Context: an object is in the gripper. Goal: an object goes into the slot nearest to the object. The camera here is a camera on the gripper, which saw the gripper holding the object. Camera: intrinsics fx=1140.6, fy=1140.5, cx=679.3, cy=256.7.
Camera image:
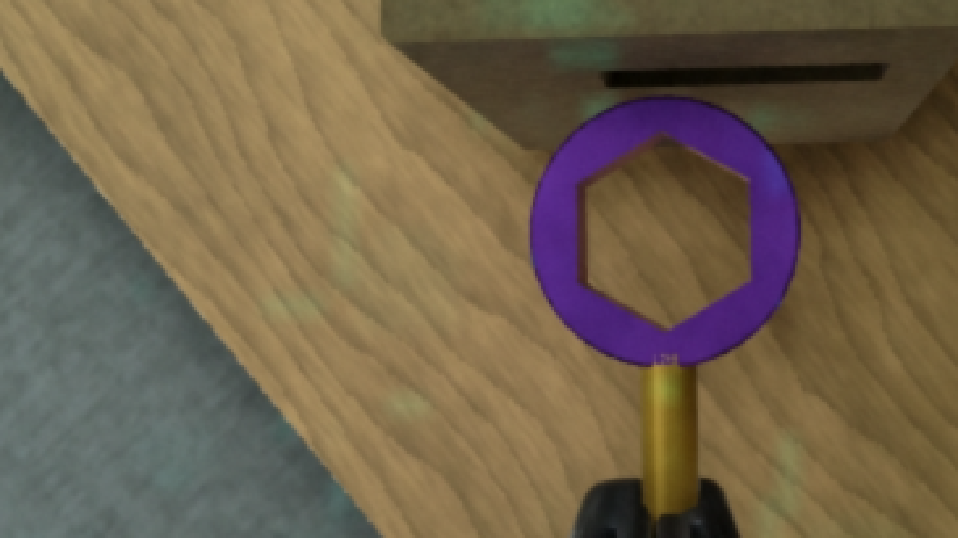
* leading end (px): x=664, y=99
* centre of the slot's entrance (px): x=742, y=76
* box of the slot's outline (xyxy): [596, 62, 891, 88]
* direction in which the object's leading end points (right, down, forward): [-0.01, -1.00, 0.02]
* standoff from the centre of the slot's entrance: 2.9 mm
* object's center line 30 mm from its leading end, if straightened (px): x=670, y=466
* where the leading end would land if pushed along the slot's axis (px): x=663, y=64
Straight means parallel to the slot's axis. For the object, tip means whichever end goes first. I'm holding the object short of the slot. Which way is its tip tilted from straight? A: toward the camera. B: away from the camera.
A
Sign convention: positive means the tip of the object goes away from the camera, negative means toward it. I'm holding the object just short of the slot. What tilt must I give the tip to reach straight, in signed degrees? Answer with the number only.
2
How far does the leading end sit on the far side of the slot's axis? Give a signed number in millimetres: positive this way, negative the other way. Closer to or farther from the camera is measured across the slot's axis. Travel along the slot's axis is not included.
-5.2
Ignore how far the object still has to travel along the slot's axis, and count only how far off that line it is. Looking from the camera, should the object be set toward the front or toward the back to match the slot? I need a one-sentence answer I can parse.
It should be set toward the back.
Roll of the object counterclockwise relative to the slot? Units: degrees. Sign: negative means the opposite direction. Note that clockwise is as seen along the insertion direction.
3
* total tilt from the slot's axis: 2°
